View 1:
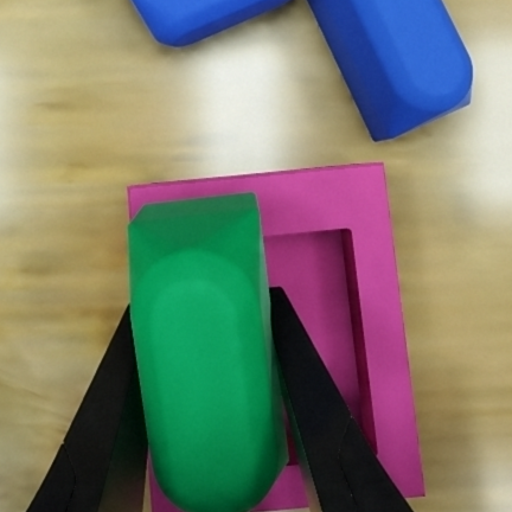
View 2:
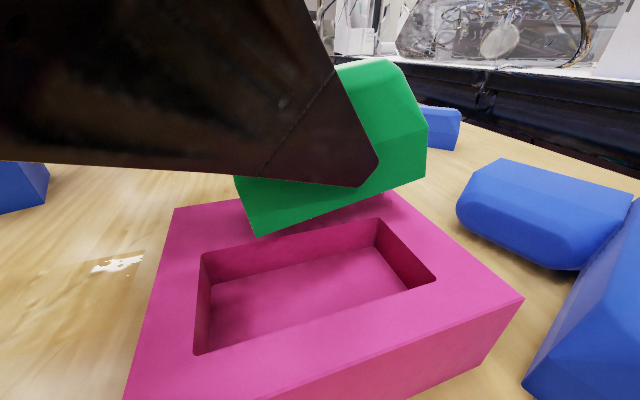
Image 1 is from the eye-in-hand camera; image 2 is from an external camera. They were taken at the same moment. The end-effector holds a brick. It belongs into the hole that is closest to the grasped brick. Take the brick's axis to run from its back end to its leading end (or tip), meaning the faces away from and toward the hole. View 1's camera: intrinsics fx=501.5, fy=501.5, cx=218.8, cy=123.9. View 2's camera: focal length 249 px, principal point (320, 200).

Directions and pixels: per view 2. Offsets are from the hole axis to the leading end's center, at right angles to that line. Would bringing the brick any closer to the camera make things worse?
No
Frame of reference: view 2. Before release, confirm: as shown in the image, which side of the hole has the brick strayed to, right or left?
Right
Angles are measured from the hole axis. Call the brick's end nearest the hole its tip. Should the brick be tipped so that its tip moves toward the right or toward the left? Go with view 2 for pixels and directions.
Its tip should move toward the left.
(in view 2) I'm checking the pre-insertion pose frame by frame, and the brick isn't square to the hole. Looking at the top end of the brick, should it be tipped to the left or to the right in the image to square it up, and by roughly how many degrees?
To the right, about 10.2°
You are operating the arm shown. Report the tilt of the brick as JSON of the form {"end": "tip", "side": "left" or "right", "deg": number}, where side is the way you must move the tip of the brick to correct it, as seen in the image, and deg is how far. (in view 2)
{"end": "tip", "side": "left", "deg": 10.2}
